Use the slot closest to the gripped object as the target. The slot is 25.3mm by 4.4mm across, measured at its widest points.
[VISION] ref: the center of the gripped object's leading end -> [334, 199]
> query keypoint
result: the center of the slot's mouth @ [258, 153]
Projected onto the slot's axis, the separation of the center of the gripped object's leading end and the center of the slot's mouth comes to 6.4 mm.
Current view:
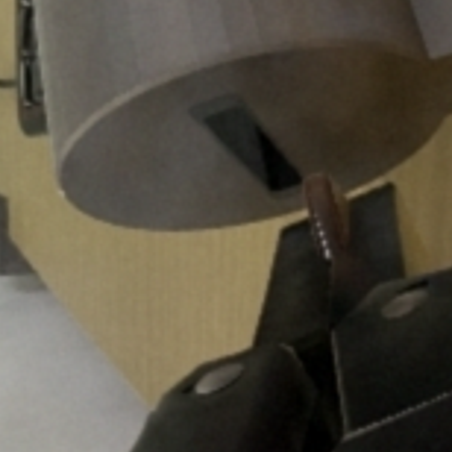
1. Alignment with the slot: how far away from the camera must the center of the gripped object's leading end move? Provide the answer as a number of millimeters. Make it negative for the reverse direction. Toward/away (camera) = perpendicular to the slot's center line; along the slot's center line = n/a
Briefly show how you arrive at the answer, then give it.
Leading end at [334, 199], slot at [258, 153]
Gap along the axis ≈ 6.4 mm
Pushed straight in, it lands at [320, 148]
Its miss has a component of 10.1 px away from the camera
Scale that way ≈ 3.52 px/mm
Offset = 10.1 / 3.52 = 2.9 mm
So: -2.9

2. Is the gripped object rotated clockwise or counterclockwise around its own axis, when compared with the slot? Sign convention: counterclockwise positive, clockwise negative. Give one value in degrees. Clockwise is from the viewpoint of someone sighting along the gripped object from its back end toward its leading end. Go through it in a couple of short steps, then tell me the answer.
Across its leading end, its midline runs from [321, 203] to [346, 194]
Matched to the slot, that would run from [321, 203] to [346, 194]
So it's rolled about 0°
So: 0
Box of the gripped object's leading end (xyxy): [299, 166, 363, 226]
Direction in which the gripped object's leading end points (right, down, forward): [-0.28, -0.87, 0.42]
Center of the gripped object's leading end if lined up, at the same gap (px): [271, 206]
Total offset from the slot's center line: 7.4 mm
